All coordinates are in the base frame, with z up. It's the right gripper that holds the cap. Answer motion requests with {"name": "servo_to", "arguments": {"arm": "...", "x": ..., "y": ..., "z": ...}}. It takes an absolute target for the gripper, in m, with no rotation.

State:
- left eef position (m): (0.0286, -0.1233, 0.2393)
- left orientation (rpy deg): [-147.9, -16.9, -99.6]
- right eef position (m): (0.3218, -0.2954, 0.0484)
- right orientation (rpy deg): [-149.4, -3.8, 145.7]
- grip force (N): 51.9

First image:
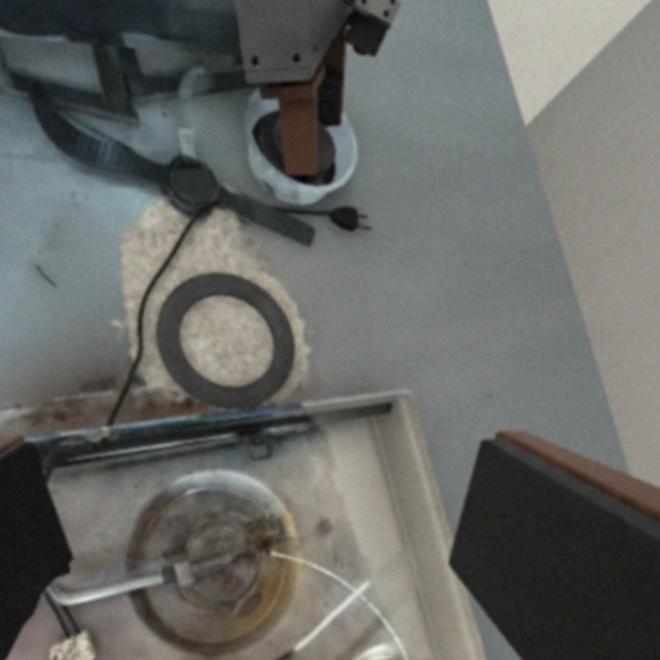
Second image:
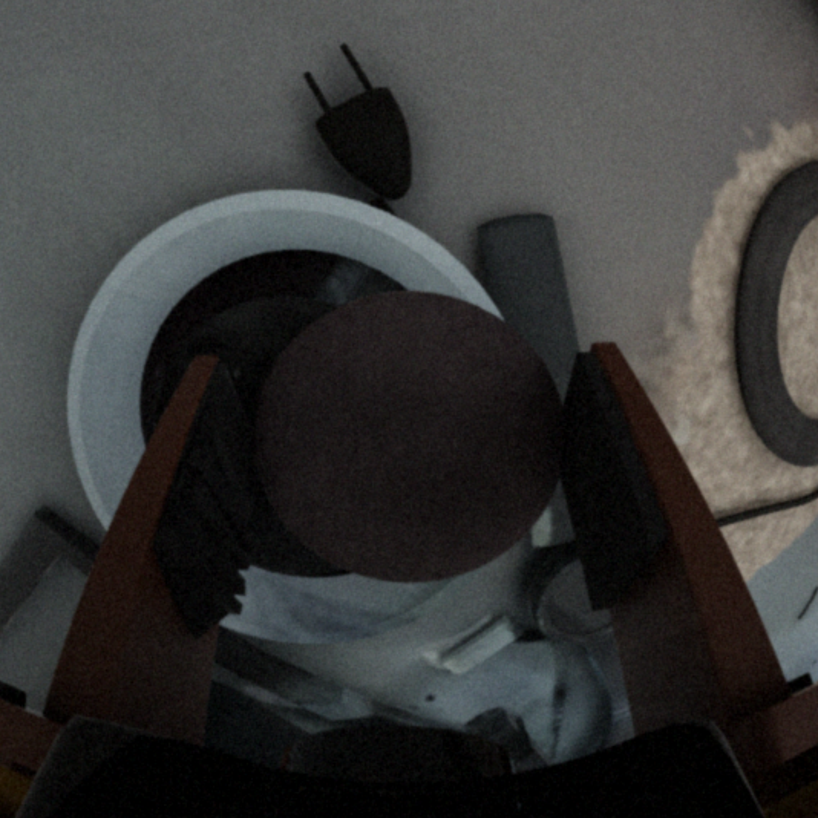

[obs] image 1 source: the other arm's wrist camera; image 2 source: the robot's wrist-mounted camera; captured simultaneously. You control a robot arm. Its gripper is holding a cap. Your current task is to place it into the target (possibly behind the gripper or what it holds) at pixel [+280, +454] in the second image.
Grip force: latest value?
51.9 N
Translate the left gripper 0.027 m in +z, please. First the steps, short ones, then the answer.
Now at (0.0286, -0.1233, 0.2393)
Move by (0.0000, 0.0000, 0.0270)
x: 0.0286 + 0.0000 = 0.0286
y: -0.1233 + 0.0000 = -0.1233
z: 0.2393 + 0.0270 = 0.2663
So: {"name": "servo_to", "arguments": {"arm": "left", "x": 0.0286, "y": -0.1233, "z": 0.2663}}
